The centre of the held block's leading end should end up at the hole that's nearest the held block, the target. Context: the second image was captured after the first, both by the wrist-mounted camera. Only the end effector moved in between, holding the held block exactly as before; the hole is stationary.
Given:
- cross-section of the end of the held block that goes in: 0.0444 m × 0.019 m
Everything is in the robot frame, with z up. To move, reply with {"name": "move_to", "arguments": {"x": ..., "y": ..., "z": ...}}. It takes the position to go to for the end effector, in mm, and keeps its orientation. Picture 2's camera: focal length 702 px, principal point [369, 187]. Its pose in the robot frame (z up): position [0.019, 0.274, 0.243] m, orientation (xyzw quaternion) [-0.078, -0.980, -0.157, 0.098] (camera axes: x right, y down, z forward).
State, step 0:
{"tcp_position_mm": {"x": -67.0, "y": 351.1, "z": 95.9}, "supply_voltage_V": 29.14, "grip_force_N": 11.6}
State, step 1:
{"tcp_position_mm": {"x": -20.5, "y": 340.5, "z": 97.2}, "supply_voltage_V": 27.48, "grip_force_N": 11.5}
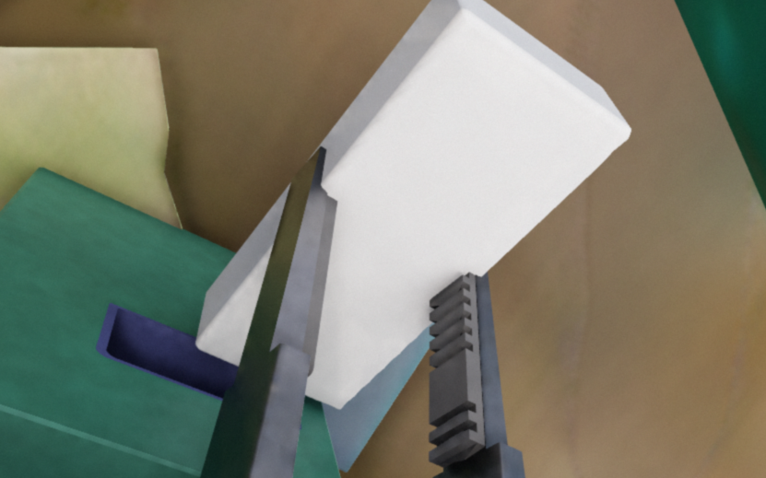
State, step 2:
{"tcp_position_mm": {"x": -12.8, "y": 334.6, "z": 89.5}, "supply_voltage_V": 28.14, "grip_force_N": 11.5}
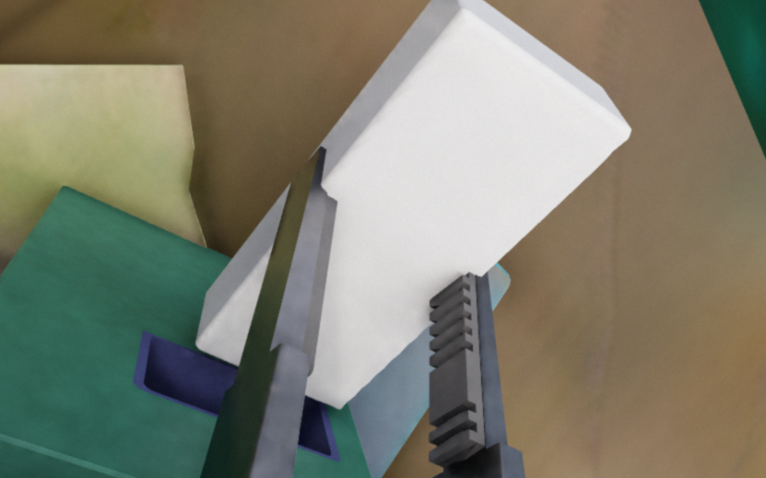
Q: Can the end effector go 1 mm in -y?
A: {"name": "move_to", "arguments": {"x": -12.8, "y": 333.6, "z": 89.5}}
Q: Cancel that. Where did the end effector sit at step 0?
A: {"x": -67.0, "y": 351.1, "z": 95.9}
